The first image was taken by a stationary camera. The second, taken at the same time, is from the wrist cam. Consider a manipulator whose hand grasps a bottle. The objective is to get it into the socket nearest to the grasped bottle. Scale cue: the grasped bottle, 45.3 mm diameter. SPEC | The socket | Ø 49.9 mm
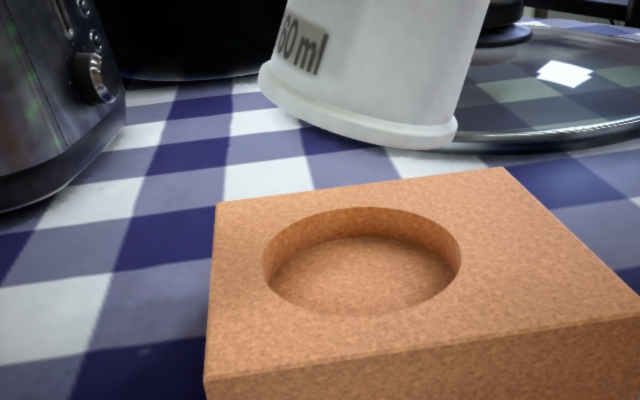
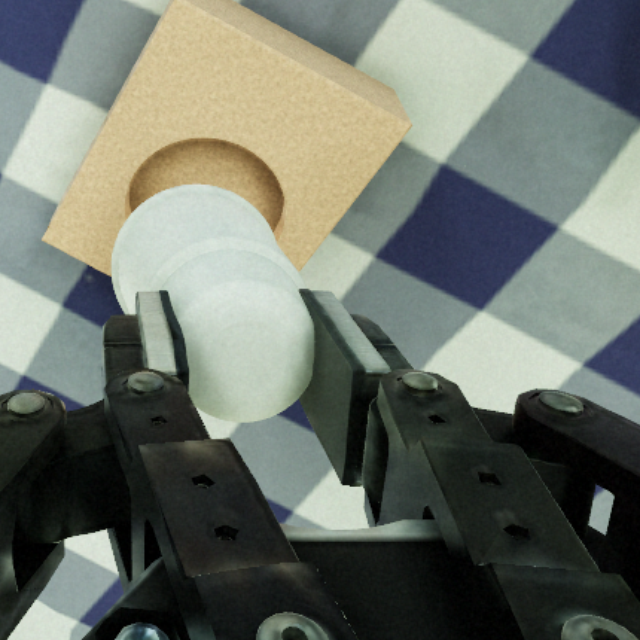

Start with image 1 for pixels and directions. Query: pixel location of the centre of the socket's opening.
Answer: (359, 253)
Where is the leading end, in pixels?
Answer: (355, 107)
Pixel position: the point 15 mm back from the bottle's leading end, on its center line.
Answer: (375, 41)
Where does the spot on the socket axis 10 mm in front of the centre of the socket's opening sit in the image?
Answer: (357, 218)
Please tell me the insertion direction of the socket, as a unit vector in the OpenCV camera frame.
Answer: [0.08, 0.89, 0.45]
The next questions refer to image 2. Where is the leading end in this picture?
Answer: (194, 266)
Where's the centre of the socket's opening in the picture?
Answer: (203, 212)
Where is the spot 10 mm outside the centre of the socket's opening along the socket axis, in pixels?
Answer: (202, 226)
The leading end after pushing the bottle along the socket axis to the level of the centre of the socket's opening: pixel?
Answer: (201, 206)
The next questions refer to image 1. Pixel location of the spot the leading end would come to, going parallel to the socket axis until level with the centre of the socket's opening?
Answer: (363, 249)
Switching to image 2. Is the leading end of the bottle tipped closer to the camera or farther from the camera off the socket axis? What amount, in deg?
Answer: 17° farther
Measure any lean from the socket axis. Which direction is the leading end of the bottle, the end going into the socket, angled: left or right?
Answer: left
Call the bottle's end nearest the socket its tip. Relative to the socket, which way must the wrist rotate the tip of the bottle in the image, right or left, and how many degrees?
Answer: Right, 10 degrees
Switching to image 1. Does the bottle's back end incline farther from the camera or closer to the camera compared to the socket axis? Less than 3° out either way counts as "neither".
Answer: neither
